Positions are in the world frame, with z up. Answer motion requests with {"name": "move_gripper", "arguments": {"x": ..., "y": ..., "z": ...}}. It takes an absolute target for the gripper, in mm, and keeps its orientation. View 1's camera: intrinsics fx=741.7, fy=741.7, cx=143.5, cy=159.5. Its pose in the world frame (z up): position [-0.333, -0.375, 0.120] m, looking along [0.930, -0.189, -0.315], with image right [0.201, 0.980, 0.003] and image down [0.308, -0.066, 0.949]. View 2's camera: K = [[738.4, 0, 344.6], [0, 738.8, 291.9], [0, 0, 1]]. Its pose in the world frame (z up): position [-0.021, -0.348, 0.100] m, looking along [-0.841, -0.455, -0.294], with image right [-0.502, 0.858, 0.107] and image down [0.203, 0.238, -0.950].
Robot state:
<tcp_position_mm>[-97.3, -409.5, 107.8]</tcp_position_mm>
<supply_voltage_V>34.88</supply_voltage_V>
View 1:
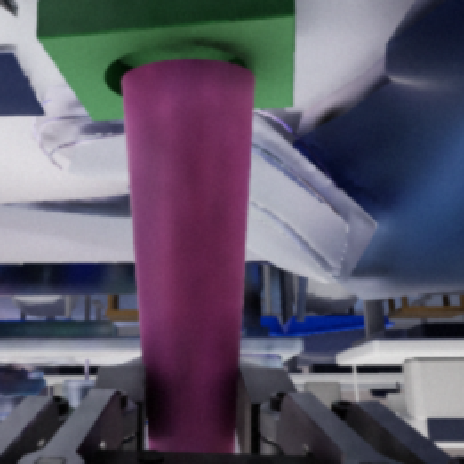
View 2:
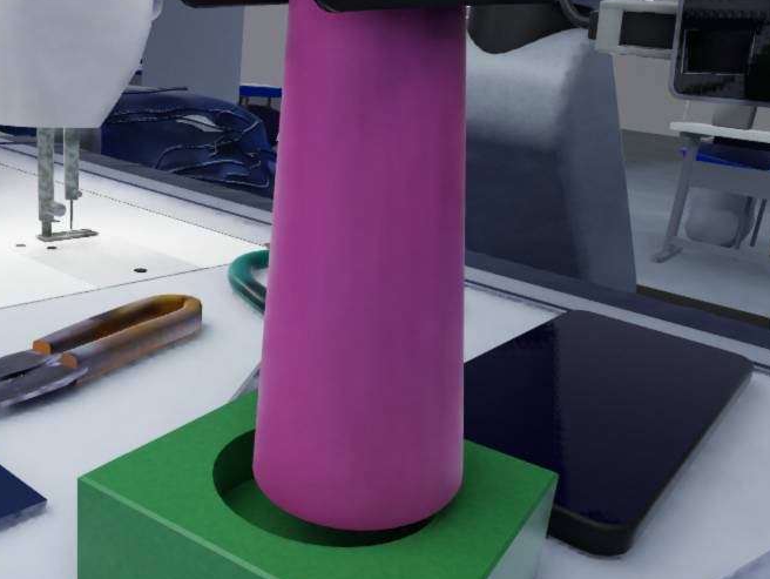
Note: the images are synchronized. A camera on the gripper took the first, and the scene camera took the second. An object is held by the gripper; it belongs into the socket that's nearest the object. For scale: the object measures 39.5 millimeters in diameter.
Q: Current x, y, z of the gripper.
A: [-97.3, -409.5, 107.8]
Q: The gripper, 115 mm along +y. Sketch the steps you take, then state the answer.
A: Now at [-97.3, -409.5, 107.8]
Move by [0.0, 115.0, 0.0]
x: -97.3 + 0.0 = -97.3
y: -409.5 + 115.0 = -294.5
z: 107.8 + 0.0 = 107.8
Answer: {"name": "move_gripper", "arguments": {"x": -97.3, "y": -294.5, "z": 107.8}}
